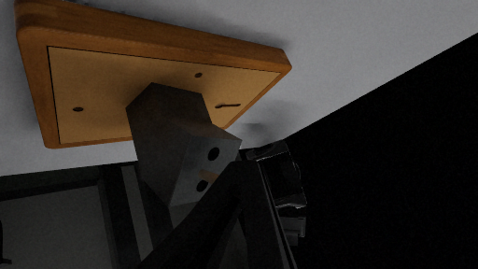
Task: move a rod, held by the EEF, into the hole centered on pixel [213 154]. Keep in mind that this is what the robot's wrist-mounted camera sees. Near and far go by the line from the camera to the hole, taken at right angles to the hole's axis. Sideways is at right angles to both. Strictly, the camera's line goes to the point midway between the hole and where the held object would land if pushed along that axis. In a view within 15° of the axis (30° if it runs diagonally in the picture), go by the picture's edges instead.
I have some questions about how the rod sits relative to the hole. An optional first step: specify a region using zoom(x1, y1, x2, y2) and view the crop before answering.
zoom(140, 110, 240, 210)
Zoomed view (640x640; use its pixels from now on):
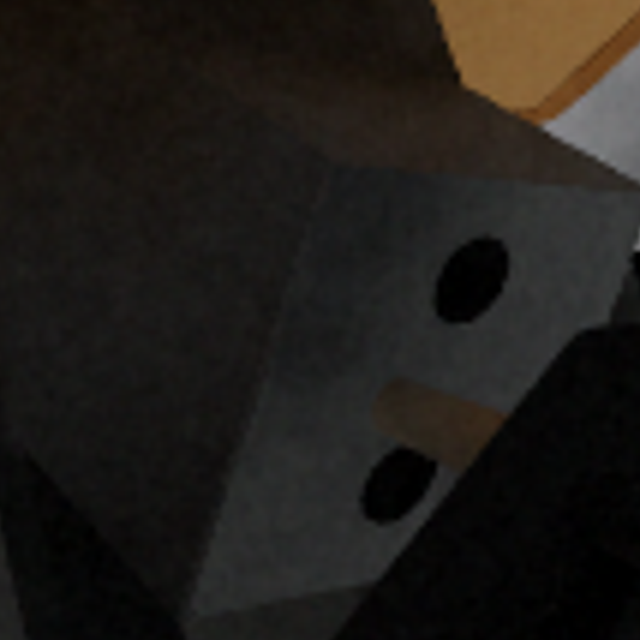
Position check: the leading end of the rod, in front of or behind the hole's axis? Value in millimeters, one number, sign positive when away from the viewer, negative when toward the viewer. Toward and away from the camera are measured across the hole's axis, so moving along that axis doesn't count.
-6.0
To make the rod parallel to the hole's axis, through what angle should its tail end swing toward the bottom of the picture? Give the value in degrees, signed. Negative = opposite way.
11
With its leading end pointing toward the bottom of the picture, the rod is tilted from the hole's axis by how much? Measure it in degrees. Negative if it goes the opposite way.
11
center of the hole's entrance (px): (472, 280)
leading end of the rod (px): (393, 405)
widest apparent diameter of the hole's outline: 99 px
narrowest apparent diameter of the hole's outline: 62 px
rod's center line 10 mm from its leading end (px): (475, 441)
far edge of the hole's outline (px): (496, 300)
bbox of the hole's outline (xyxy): [433, 235, 509, 324]
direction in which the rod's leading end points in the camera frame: [-0.77, -0.18, 0.61]
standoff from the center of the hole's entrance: 6.2 mm
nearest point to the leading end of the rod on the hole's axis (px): (516, 310)
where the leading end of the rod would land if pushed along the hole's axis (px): (350, 371)
